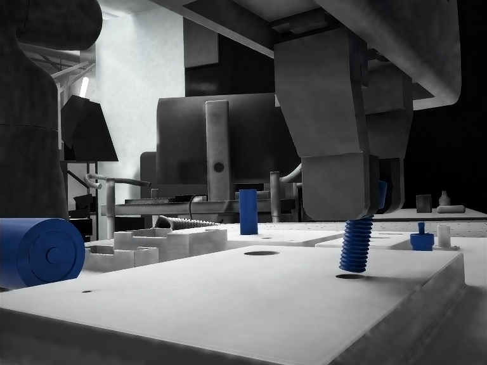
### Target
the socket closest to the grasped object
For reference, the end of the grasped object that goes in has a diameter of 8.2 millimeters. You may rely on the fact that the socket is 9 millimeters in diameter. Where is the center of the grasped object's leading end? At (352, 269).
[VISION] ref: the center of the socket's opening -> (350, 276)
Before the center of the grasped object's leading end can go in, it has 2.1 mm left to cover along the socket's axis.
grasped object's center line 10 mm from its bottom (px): (356, 237)
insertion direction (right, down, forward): [0.03, 1.00, -0.04]
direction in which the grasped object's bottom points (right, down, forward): [-0.13, 0.99, 0.07]
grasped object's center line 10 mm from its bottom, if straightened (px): (350, 237)
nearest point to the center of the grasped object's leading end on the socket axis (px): (350, 269)
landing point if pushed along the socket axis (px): (352, 276)
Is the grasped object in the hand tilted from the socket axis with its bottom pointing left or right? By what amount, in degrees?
11° left
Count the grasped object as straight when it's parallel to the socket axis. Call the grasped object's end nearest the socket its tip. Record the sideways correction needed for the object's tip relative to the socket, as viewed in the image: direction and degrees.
Right, 11°
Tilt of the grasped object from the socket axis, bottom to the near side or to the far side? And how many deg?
4° to the far side
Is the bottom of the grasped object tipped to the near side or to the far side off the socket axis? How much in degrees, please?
4° to the far side
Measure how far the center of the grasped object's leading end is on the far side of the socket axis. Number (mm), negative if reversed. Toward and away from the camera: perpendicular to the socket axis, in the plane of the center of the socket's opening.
0
